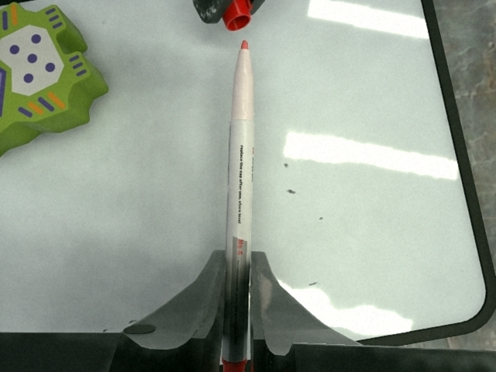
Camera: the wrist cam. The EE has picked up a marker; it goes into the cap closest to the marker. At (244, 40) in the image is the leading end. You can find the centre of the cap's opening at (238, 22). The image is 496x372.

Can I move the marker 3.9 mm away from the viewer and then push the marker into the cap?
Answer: Not yet. That move goes the wrong way. Swing the marker's tail end 22° to the right, pivoting on its leading end. Shift the marker 3.9 mm toward the viewer. Then guide it straight in.

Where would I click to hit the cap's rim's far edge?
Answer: (240, 28)

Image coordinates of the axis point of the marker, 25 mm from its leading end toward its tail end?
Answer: (242, 102)

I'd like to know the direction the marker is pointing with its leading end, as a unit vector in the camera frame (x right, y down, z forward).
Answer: [0.03, -1.00, 0.01]

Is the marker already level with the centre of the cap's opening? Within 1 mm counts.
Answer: no

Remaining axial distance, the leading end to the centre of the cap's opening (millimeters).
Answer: 5.6 mm

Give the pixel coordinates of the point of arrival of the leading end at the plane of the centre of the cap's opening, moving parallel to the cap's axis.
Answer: (240, 27)

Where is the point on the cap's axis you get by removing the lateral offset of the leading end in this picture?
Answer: (243, 35)
